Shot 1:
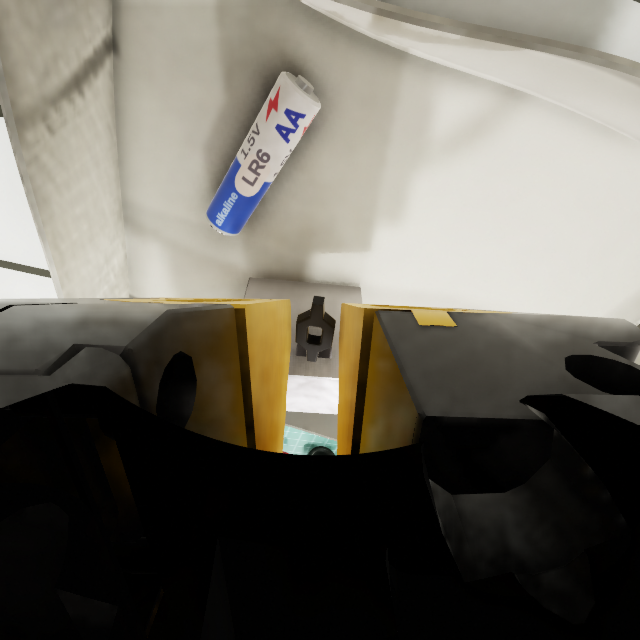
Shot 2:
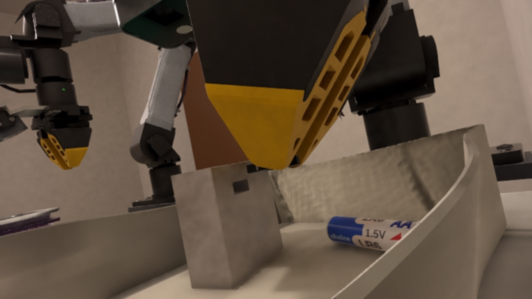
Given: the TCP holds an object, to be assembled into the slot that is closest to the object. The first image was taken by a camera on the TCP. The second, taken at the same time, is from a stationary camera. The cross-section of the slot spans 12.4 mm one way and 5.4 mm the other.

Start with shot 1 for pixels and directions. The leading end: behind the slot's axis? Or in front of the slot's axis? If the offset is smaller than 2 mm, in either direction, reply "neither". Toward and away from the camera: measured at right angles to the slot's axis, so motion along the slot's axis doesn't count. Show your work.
Shot 1: leading end at [312, 357], slot at [314, 351]
Shot 2: leading end at [248, 169], slot at [241, 186]
Let g be the gap along the axis, d the offset away from shot 1's camera, and s the offset to the right in shot 1
s ≈ -0.3 mm
In shot 1 it looks -2.1 mm out along the axis: 0.65 g + 0.76 d = -2.1
In shot 2 it looks -7.1 mm across the axis (down is positive): 1.0 d = -7.1
Solving: g = 5.1 mm, d = -7.1 mm
Answer: in front

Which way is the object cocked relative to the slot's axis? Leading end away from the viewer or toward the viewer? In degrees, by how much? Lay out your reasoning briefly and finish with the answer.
If it were straight, the object would be seen about 39° from end-on
It's seen about 40° from end-on
Its tail end leans 40 - 39 = 1° away from the viewer, so its leading end points toward the viewer
Answer: 1 degree toward

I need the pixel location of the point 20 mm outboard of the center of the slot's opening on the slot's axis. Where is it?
[319, 308]

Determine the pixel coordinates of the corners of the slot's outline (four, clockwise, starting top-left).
[296, 343], [331, 346], [332, 358], [295, 355]

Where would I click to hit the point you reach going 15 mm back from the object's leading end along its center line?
[315, 323]

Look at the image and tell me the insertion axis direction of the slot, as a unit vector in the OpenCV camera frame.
[-0.10, 0.71, 0.70]

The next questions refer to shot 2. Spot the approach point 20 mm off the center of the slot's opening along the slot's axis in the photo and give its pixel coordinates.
[280, 180]

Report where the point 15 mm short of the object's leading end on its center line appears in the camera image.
[278, 163]

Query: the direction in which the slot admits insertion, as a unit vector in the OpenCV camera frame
[-0.86, 0.19, 0.47]

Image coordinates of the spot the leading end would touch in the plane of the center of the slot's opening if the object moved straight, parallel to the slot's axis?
[239, 170]

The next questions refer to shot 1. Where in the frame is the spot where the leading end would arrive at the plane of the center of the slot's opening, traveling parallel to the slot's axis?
[310, 367]

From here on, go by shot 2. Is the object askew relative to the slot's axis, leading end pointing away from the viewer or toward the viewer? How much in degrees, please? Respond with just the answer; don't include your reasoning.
1 degree toward
